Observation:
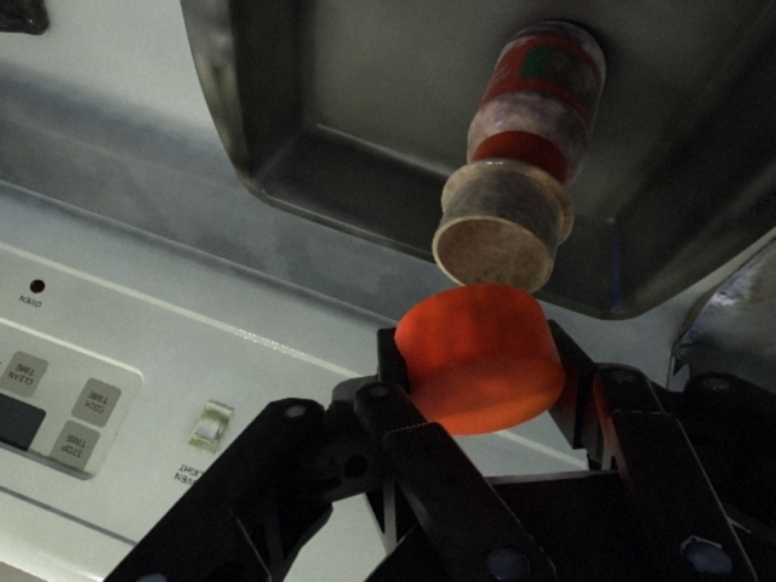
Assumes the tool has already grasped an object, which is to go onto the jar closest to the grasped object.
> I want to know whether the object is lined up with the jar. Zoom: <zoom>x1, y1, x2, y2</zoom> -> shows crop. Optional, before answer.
<zoom>330, 140, 660, 470</zoom>
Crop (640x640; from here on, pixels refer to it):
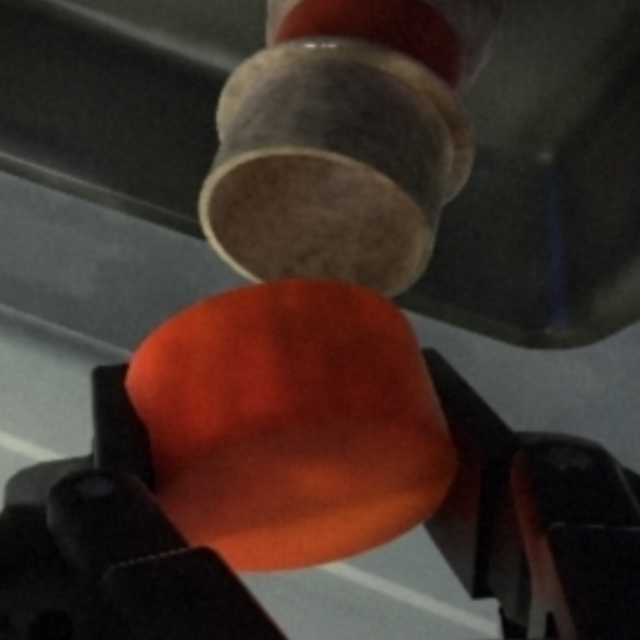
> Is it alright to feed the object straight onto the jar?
No. Tilt the object's rear end 24° to the left and 5° further from the camera, pivoting on its leading end. Then push it straight on.
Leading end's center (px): (269, 371)
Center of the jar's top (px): (311, 233)
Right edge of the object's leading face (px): (409, 365)
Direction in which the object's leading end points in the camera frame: [-0.10, -0.77, 0.63]
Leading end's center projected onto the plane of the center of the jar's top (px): (311, 234)
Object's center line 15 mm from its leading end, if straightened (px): (243, 456)
